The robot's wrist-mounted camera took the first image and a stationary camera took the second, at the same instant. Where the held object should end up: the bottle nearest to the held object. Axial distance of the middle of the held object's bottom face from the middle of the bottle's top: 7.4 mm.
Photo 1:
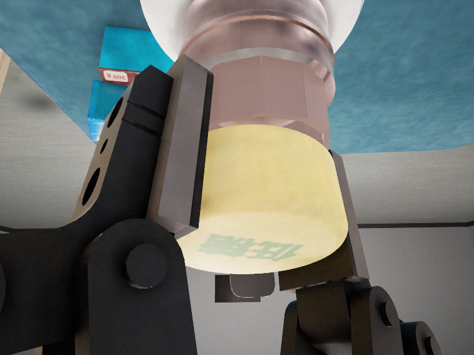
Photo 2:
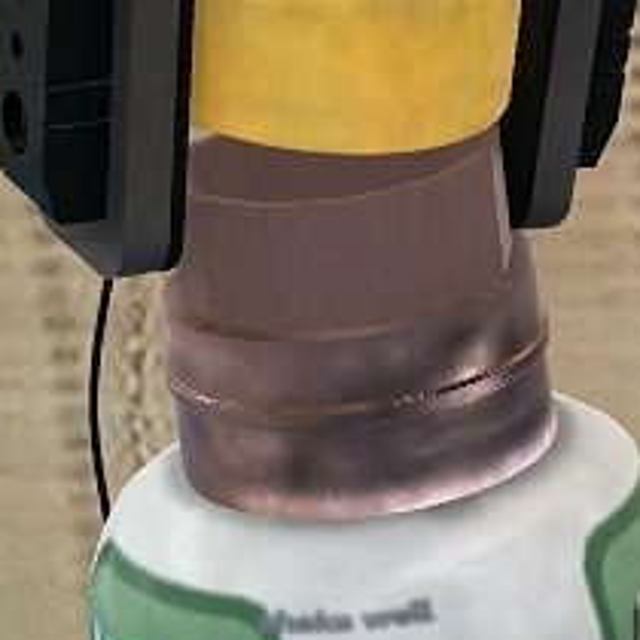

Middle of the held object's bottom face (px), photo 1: (248, 181)
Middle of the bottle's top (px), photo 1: (257, 150)
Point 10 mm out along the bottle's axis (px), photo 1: (258, 189)
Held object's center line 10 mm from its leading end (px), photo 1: (249, 219)
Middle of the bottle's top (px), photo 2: (331, 151)
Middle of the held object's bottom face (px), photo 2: (312, 75)
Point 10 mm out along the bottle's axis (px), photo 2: (318, 57)
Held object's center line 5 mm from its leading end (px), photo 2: (318, 29)
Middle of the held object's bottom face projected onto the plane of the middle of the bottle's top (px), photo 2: (321, 143)
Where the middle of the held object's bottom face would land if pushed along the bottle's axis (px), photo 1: (247, 153)

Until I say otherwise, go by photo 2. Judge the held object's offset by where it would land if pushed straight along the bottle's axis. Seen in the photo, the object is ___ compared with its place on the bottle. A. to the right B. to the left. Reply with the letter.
B

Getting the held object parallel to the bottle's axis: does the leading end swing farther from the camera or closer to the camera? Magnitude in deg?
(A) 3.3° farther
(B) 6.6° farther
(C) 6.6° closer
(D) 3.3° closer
C

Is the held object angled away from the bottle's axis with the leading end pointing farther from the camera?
Yes

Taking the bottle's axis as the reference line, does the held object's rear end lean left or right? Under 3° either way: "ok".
Right

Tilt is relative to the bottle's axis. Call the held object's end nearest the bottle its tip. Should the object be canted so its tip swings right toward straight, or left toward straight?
Right

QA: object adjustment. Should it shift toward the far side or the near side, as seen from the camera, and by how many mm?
Near side, 3 mm

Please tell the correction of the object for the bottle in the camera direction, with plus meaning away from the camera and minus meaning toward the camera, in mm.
-3 mm

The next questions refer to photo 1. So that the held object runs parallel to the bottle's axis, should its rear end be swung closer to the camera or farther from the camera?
Farther

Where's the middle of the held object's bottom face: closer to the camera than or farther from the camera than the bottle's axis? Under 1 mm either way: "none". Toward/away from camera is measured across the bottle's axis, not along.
Farther

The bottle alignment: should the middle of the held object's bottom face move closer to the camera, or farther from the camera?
Closer
